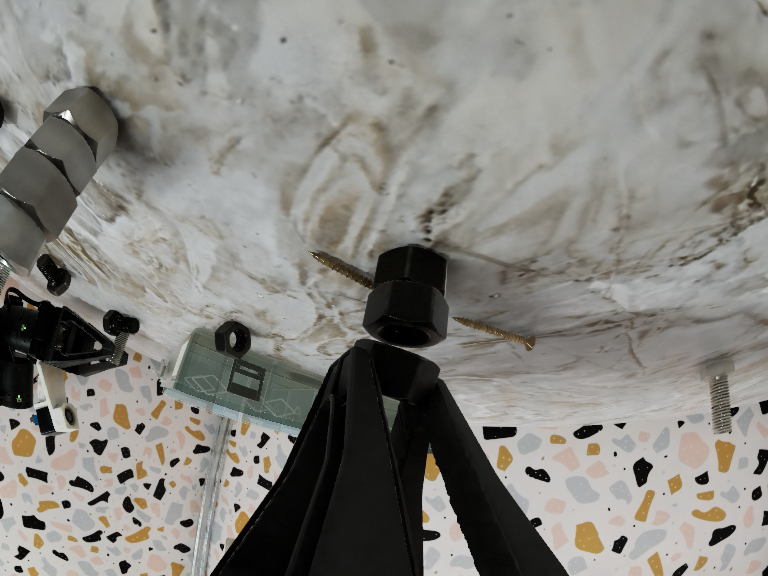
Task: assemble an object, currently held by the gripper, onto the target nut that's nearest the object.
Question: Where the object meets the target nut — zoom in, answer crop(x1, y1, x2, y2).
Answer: crop(310, 270, 490, 450)
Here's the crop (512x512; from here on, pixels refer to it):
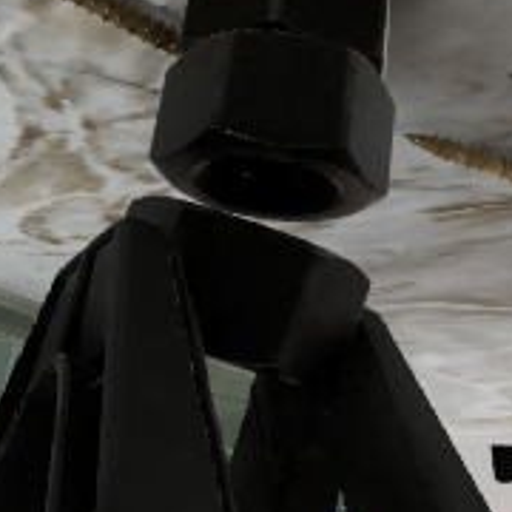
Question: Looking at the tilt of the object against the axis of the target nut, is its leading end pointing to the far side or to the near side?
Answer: Near side
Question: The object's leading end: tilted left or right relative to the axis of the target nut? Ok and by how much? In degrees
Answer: Right, 11 degrees
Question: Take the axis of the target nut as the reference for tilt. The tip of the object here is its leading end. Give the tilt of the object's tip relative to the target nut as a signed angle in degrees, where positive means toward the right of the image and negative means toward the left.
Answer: +11°
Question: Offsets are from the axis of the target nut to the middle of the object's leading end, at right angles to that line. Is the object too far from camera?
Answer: No
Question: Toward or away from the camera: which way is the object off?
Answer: Toward the camera
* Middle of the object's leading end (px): (254, 231)
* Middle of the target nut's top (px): (266, 188)
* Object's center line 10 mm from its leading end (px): (218, 332)
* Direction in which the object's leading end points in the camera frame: [0.34, -0.91, 0.25]
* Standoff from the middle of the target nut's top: 0.50 cm
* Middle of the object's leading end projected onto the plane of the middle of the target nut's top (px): (262, 182)
